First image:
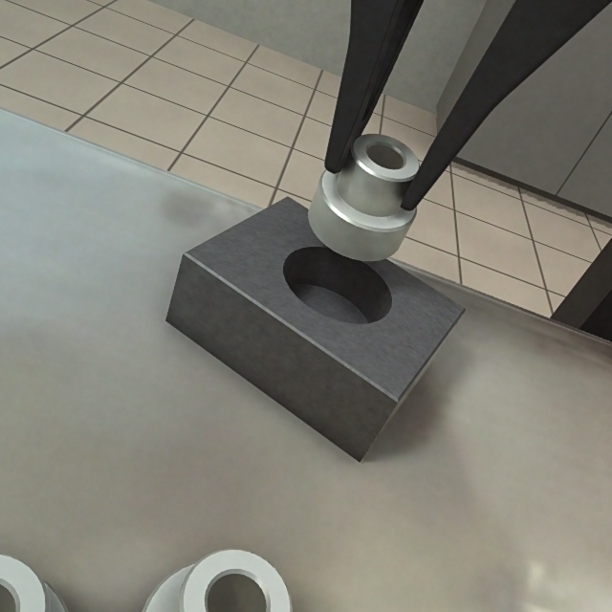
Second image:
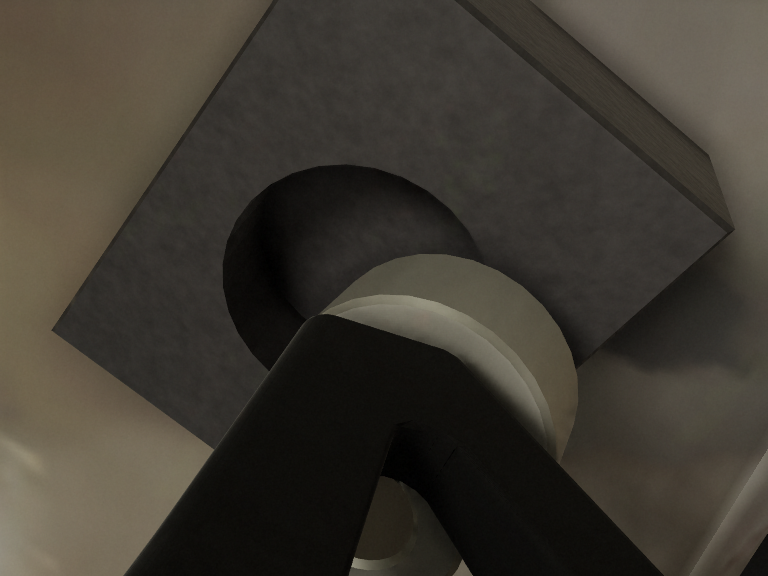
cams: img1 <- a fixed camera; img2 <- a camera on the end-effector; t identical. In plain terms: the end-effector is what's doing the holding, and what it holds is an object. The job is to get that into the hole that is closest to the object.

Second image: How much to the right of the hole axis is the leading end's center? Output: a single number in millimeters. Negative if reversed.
13.4
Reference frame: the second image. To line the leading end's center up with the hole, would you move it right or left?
Left
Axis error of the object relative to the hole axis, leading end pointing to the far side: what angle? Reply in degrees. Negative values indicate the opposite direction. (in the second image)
1
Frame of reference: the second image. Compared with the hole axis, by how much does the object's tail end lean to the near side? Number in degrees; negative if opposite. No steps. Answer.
1
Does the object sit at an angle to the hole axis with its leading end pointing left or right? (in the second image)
Right
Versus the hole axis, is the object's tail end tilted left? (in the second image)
Yes
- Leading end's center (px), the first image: (355, 224)
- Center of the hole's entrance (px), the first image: (338, 283)
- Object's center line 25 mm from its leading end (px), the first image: (385, 158)
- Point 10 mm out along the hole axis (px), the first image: (350, 256)
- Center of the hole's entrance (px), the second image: (353, 295)
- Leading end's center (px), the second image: (444, 379)
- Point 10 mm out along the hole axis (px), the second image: (333, 335)
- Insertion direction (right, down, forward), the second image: [0.20, -0.45, 0.87]
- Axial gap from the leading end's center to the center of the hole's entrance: 12.6 mm
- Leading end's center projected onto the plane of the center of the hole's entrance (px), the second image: (458, 324)
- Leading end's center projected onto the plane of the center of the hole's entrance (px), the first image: (340, 257)
